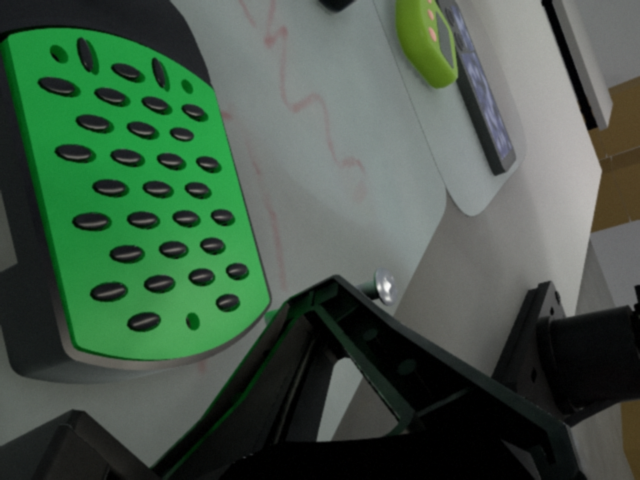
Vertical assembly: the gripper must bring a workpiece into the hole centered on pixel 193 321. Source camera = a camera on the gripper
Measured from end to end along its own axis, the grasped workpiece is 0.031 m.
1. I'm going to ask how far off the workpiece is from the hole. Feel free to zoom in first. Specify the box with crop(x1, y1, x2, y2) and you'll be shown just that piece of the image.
crop(100, 190, 390, 480)
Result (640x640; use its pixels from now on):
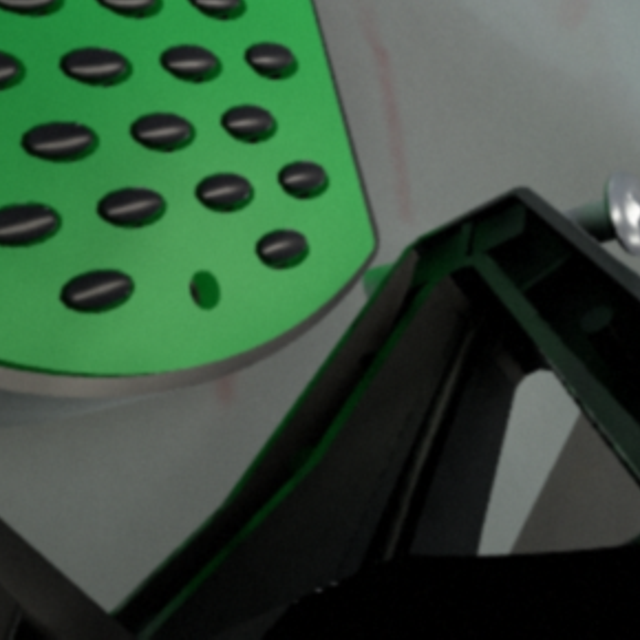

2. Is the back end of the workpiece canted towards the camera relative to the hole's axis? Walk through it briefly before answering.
If it were straight, the workpiece would be seen about 52° from end-on
It's seen about 54° from end-on
Its back end leans 54 - 52 = 2° away from the camera, so its leading end points towards the camera
So: No

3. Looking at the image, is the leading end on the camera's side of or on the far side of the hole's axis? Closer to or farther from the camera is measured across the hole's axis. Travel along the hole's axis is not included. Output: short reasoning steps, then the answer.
Leading end at x=374, y=287, hole at x=205, y=290
Gap along the axis ≈ 18.5 mm
Pushed straight in, it lands at x=245, y=323
Its miss has a component of 29.6 px away from the camera
Scale that way ≈ 6.72 px/mm
Offset = 29.6 / 6.72 = 4.4 mm
So: Far side

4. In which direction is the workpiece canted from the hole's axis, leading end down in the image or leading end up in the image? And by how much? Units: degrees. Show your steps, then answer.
Leading end at x=374, y=287
20 mm back along its center line: x=541, y=239
If it were straight, that would be at x=538, y=241
The difference has a component of 1.1 px up in the image
At about 10.78 px/mm, that's 1.1 / 10.78 = 0.1 mm
Its back end leans asin(0.1 / 20) = 0° that way
So: 0°
